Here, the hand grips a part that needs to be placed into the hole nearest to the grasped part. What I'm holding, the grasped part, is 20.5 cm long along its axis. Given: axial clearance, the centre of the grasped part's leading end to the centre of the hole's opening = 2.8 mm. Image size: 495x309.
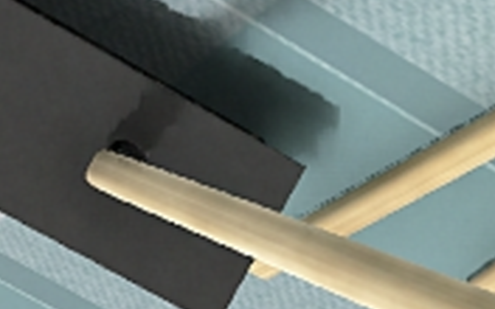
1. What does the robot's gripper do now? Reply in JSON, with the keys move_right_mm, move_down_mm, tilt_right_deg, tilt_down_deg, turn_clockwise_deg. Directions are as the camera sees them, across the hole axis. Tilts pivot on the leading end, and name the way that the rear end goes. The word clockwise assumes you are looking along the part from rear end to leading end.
{"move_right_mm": 2.9, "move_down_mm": -0.6, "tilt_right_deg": -1, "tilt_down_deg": 2, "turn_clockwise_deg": 0}

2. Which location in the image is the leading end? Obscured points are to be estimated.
(107, 171)

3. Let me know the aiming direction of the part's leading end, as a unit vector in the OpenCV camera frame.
[-0.31, -0.10, 0.95]

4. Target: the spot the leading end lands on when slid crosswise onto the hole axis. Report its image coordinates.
(128, 166)

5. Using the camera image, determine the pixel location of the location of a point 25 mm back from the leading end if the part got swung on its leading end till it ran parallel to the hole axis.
(141, 191)

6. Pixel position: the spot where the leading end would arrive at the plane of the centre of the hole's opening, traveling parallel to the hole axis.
(103, 169)
